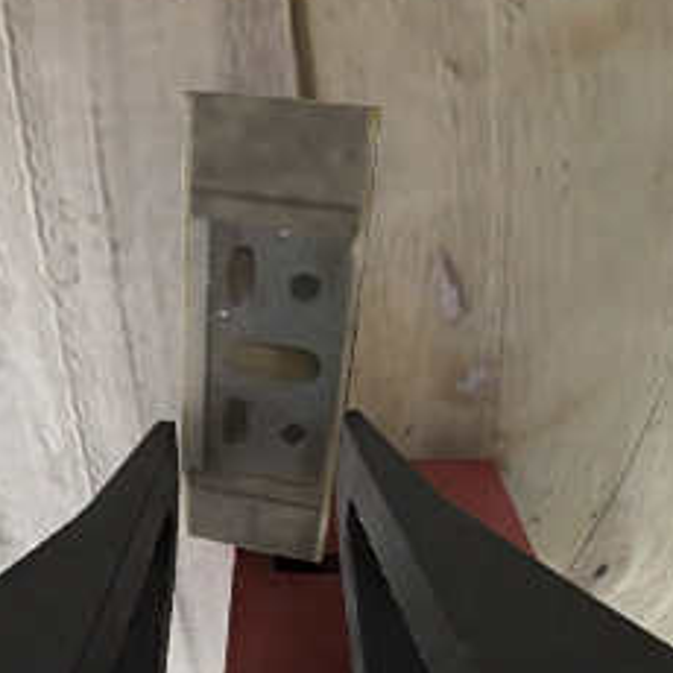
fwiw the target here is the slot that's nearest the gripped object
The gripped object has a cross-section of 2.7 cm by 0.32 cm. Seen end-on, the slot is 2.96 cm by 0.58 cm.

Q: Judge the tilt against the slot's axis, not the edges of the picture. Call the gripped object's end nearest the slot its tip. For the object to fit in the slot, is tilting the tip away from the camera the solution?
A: No
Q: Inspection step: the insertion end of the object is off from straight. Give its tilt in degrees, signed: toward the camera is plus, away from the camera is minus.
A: -4°
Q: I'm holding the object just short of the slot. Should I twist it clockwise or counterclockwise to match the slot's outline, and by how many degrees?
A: Counterclockwise, 11 degrees.
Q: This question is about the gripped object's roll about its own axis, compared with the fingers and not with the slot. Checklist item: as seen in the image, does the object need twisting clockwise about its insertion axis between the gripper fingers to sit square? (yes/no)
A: No
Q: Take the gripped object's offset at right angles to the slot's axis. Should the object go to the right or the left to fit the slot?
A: It should go to the right.
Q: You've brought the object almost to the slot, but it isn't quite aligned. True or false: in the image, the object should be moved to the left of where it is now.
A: False
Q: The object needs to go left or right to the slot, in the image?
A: Right
